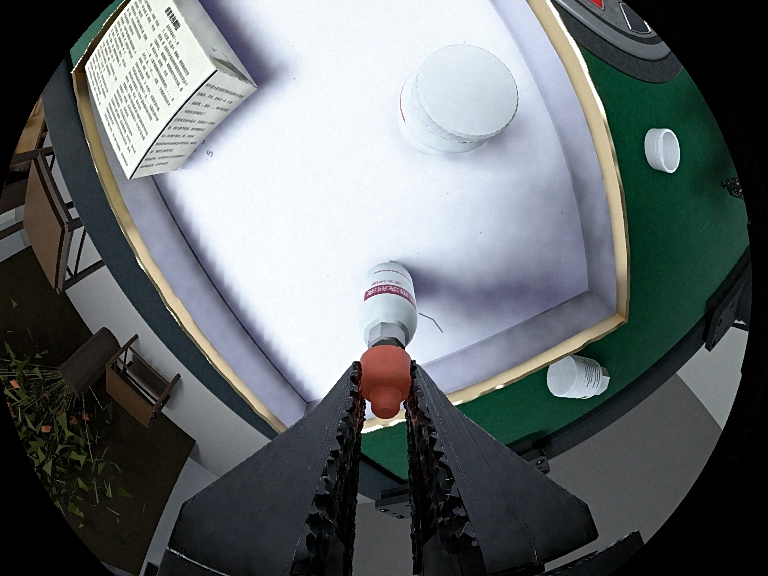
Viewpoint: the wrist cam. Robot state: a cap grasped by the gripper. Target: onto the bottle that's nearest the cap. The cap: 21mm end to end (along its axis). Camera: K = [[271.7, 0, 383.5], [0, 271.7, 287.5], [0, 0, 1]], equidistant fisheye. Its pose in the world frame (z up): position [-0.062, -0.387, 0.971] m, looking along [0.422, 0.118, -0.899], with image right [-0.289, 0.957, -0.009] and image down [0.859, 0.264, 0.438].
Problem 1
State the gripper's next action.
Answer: Tilt the cap's rear end 6° toward the viewer, pivoting on its leading end. Shift the cap 2 mm toward the viewer. Then guide it straight on.
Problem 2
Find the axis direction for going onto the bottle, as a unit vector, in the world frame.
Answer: [0.00, 0.00, -1.00]
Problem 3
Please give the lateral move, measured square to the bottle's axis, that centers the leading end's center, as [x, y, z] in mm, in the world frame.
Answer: [-2.0, -0.5, 0.0]
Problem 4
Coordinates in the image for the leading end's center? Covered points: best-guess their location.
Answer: (385, 363)
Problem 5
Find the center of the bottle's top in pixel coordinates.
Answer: (386, 351)
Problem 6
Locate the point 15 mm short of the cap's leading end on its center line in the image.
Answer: (385, 397)
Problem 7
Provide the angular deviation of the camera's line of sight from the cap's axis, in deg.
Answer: 48
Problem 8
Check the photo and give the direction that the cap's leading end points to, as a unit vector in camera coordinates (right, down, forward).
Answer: [0.01, -0.52, 0.85]
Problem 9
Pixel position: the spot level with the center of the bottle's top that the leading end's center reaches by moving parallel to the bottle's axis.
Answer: (385, 355)
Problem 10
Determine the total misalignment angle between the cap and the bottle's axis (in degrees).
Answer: 6
